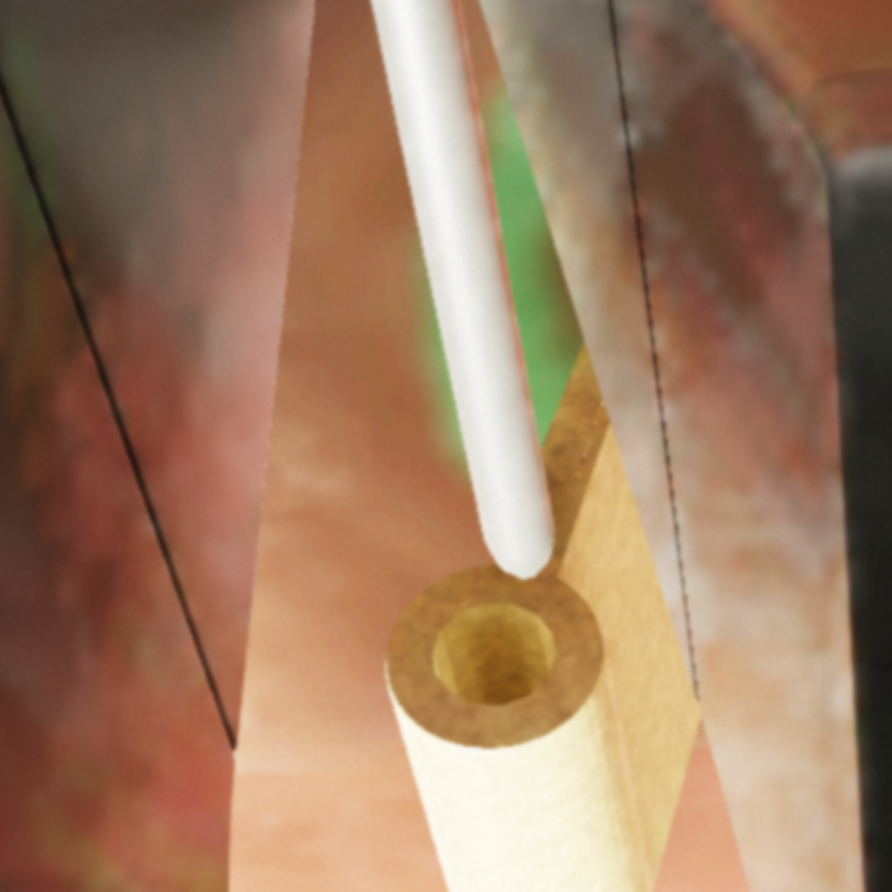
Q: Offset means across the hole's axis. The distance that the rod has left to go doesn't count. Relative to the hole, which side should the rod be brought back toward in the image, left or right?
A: Left
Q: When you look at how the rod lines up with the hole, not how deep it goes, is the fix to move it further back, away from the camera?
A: Yes
